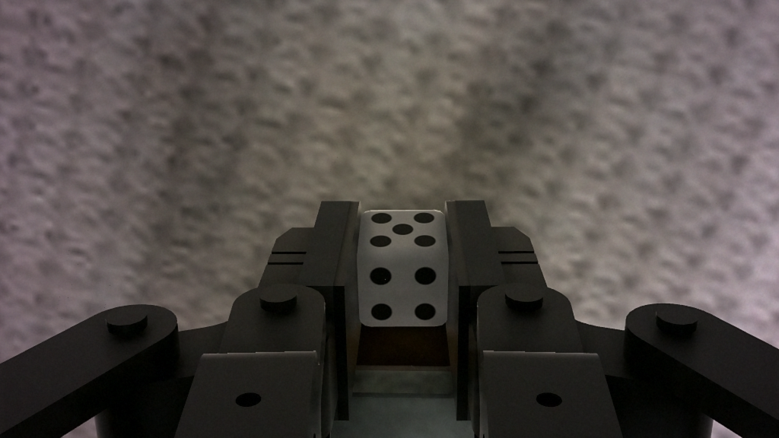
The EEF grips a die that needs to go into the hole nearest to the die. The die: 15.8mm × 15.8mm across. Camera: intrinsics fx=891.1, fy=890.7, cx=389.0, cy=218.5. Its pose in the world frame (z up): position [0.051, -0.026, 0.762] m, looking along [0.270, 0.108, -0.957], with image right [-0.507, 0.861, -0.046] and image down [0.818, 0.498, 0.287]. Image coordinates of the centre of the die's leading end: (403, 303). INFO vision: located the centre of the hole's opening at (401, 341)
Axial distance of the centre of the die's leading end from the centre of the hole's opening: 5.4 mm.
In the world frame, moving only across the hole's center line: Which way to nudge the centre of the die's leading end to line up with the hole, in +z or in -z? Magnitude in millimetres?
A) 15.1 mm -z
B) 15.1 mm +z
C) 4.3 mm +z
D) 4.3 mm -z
C

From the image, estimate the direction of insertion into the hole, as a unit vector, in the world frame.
[0.86, 0.52, 0.00]

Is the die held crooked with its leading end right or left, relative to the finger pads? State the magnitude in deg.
0 degrees

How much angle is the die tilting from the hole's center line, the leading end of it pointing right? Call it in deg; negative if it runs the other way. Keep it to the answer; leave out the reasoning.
0

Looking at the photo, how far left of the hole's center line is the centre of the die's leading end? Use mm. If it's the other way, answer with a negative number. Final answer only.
-0.3

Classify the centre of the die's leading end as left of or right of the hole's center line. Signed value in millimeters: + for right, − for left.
0.3

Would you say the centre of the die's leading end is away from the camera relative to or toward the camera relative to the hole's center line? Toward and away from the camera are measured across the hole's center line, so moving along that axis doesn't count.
away

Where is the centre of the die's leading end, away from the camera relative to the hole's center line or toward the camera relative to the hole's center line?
away

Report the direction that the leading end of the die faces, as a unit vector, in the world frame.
[0.83, 0.49, -0.25]

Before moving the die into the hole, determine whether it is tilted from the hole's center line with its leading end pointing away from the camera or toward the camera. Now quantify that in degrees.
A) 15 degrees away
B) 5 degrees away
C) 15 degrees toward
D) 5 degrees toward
A

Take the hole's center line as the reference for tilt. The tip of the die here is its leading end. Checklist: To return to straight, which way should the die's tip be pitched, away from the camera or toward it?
The tip should be pitched 15° toward the camera.

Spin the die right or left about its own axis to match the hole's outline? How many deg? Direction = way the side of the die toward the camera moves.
left, 2 degrees

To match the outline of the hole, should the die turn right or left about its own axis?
left

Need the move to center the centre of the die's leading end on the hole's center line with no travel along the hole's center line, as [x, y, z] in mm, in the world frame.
[0.1, -0.1, 4.3]
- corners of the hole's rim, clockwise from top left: (351, 318), (456, 319), (459, 366), (340, 365)
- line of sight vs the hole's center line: 65 degrees
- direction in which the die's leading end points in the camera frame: [0.02, 0.85, 0.52]
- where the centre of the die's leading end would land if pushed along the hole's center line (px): (403, 331)
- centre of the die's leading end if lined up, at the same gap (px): (401, 313)
